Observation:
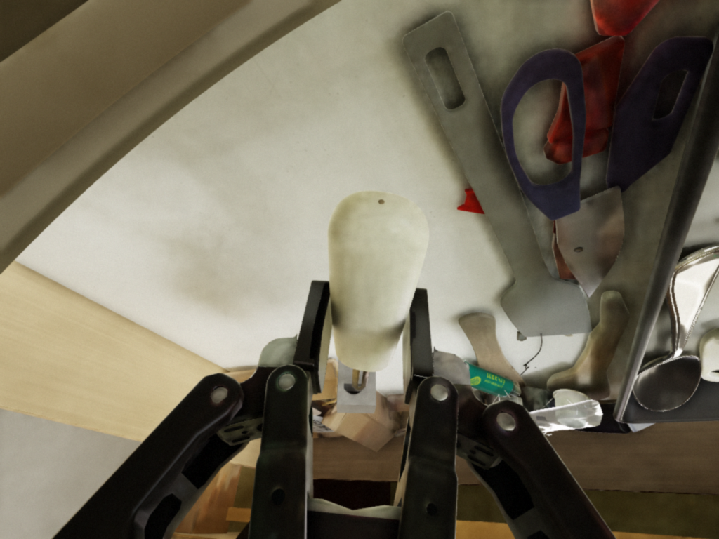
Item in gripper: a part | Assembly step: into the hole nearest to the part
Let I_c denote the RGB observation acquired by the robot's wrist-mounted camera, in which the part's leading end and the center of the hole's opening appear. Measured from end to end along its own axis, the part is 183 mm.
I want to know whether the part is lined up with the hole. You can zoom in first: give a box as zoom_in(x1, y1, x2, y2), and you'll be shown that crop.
zoom_in(300, 340, 400, 440)
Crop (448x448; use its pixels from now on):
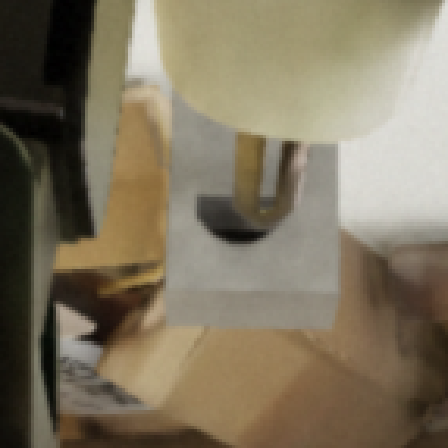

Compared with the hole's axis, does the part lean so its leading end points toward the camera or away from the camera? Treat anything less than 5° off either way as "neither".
neither

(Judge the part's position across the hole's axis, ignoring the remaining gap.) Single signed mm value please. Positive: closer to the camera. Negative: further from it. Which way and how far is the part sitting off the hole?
3.2

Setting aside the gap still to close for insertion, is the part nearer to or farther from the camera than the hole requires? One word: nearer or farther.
nearer

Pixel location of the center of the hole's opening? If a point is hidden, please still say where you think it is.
x=240, y=219

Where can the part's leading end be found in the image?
x=263, y=225

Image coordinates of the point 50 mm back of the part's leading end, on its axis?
x=278, y=119

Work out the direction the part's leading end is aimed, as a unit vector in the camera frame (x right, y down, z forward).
[-0.04, 0.55, 0.84]

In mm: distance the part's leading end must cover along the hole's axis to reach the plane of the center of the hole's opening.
9.3 mm

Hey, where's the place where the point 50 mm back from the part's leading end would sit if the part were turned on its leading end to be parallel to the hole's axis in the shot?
x=274, y=110

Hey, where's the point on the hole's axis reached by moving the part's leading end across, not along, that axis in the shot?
x=241, y=202

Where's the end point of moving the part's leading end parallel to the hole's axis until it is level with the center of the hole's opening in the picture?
x=262, y=242
